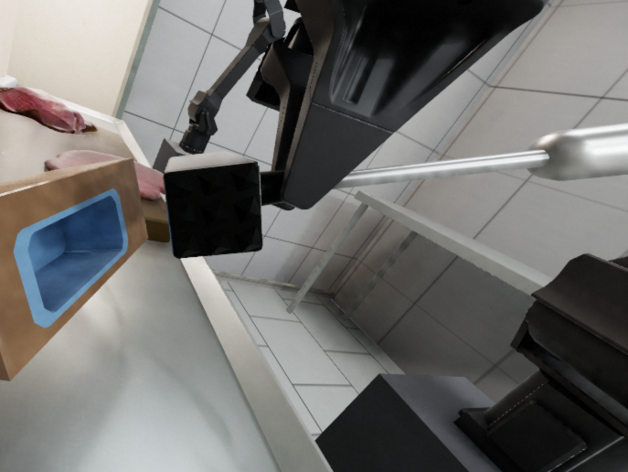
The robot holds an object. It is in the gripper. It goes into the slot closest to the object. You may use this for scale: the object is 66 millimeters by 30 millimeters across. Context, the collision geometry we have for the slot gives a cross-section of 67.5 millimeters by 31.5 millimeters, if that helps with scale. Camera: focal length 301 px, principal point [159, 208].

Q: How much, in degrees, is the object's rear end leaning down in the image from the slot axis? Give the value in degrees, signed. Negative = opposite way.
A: -1
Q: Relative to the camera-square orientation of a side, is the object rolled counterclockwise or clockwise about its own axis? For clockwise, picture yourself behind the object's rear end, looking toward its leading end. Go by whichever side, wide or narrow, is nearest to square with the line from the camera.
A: Counterclockwise
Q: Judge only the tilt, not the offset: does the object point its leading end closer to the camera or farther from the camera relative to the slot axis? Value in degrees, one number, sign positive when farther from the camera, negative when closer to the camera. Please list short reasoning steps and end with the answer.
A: If it were straight, the object would be seen about 72° from end-on
It's seen about 87° from end-on
Its rear end leans 87 - 72 = 15° farther from the camera, so its leading end points closer to the camera
So: -15
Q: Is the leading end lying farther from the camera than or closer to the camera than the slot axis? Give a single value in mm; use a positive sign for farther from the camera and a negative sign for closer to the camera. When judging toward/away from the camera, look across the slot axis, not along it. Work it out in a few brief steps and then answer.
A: Leading end at [169, 198], slot at [87, 243]
Gap along the axis ≈ 39.6 mm
Pushed straight in, it lands at [88, 207]
Its miss has a component of 3.4 px farther from the camera
Scale that way ≈ 1.25 px/mm
Offset = 3.4 / 1.25 = 2.7 mm
So: 2.7
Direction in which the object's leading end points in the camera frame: [-0.99, 0.11, 0.08]
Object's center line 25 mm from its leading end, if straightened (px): [230, 192]
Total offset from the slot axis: 16.7 mm
